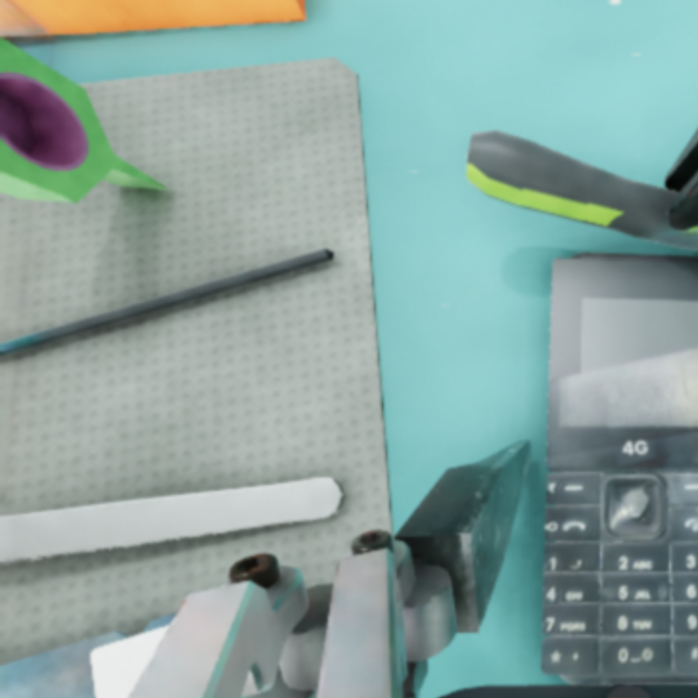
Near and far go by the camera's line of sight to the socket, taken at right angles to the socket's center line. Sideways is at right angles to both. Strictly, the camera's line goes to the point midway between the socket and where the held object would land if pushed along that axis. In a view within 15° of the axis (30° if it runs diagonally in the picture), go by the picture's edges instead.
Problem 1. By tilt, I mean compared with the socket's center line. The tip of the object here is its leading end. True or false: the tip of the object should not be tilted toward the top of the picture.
True
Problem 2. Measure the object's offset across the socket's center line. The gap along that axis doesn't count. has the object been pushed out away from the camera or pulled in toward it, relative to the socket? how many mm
pushed out away from the camera, 0.7 mm
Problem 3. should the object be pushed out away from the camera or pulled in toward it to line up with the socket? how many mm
pulled in toward the camera, 0.7 mm
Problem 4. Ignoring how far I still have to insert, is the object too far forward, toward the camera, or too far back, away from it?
It's too far back.
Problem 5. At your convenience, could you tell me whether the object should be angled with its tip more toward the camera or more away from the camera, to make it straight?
Away
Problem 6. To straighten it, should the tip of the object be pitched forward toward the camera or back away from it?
The tip should be pitched back away from the camera.
